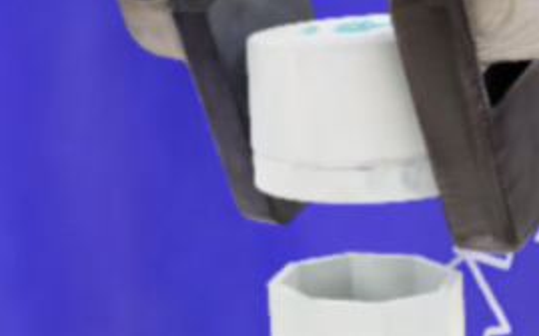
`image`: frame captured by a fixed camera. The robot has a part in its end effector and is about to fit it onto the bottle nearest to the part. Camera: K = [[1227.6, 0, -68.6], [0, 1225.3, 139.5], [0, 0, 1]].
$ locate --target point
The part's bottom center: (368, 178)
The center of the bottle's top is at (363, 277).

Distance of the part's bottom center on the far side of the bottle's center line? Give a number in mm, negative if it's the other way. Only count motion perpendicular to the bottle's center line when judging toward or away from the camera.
6

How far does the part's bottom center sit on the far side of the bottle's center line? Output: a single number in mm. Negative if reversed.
6

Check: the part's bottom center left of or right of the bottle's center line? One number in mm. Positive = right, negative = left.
1

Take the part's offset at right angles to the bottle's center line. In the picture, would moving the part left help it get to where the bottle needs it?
Yes
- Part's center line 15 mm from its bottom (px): (362, 69)
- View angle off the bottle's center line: 73°
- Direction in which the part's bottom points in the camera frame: [0.12, 0.98, 0.16]

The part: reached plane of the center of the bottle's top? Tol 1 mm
No
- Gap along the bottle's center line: 12 mm
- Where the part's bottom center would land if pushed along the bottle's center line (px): (373, 264)
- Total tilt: 0°
